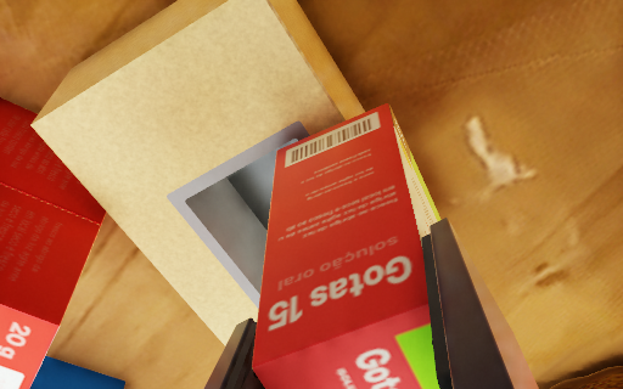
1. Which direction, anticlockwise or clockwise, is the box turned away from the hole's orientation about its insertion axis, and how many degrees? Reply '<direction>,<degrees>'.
clockwise,6
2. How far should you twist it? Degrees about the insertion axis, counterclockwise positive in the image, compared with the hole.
+6
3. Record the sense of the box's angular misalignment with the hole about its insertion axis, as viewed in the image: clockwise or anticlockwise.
clockwise
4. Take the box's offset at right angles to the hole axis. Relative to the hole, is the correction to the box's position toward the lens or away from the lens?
Away from the lens
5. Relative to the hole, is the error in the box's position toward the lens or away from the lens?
Toward the lens
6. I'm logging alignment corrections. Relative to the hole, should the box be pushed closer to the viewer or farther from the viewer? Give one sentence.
It should be pushed farther from the viewer.
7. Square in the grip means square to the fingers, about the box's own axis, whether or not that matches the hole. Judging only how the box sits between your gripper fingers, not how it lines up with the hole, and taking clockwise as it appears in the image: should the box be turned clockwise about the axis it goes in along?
No
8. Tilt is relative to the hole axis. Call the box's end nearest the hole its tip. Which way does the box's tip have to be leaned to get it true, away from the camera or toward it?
Toward
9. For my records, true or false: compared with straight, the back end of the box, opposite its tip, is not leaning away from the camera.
True
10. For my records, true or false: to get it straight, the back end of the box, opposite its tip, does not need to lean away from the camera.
False
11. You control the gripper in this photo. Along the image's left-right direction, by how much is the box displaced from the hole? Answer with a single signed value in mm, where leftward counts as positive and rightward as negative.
-23.4 mm
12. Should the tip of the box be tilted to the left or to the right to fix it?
The tip should be tilted to the left.
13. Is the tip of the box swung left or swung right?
It's swung right.
